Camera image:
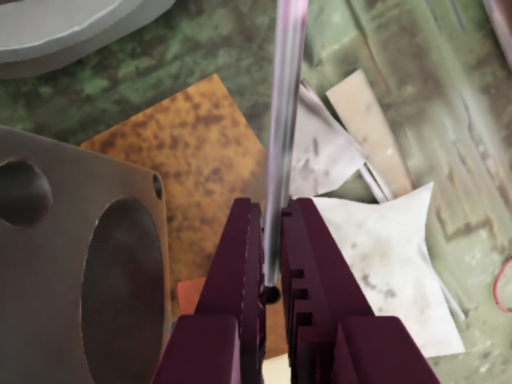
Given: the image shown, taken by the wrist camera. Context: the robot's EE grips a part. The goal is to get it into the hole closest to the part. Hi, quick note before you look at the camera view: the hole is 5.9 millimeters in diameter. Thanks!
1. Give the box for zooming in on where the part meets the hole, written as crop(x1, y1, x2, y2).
crop(200, 190, 350, 340)
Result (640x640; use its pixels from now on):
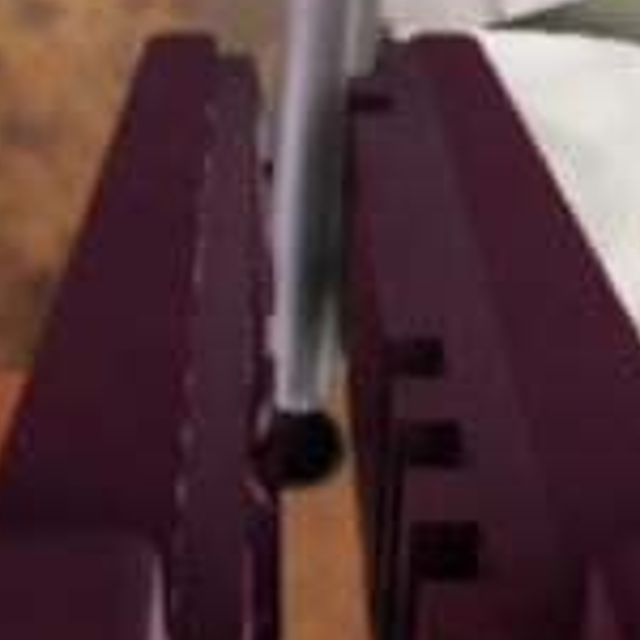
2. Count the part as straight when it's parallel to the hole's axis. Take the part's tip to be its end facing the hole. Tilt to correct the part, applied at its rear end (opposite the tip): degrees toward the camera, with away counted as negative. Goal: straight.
4°
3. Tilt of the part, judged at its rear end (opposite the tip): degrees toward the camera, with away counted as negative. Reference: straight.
-4°
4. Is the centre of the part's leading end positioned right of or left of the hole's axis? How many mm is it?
0 mm
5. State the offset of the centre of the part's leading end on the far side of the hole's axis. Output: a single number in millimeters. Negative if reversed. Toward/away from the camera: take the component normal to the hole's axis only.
0
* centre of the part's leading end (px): (299, 384)
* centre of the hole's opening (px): (290, 442)
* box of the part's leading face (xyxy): [256, 355, 341, 416]
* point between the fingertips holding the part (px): (310, 165)
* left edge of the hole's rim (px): (242, 437)
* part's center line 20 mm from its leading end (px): (322, 95)
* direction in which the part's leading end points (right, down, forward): [-0.04, 0.90, 0.43]
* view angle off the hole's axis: 40°
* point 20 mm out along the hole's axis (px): (310, 185)
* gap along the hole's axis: 5 mm
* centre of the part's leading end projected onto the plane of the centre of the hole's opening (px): (295, 436)
